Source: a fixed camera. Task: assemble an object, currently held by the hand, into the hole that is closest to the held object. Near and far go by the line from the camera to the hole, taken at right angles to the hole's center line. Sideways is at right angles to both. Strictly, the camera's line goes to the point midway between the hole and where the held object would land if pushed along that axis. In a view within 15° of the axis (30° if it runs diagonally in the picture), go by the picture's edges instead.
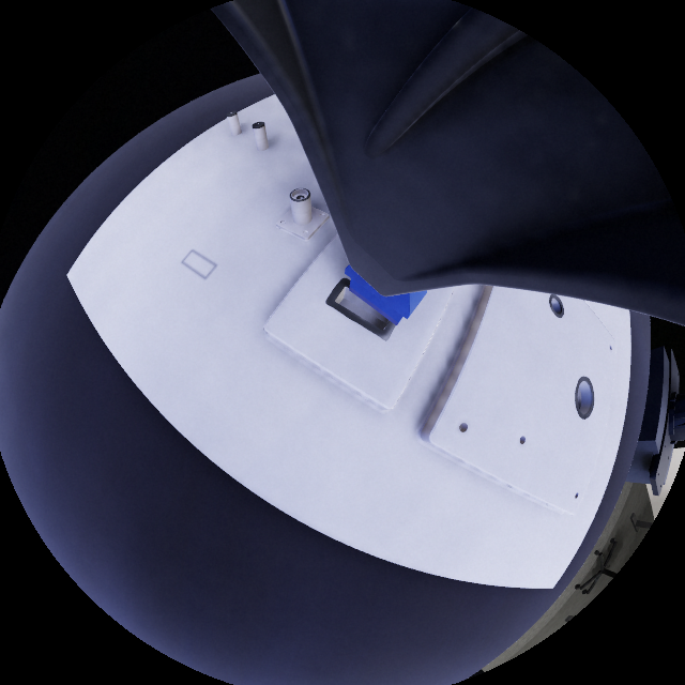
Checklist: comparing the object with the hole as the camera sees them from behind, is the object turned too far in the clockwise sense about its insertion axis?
Yes

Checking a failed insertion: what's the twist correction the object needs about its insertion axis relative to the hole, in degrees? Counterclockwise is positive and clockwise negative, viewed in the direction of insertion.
7°

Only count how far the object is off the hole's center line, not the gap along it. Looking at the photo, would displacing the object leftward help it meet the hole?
Yes
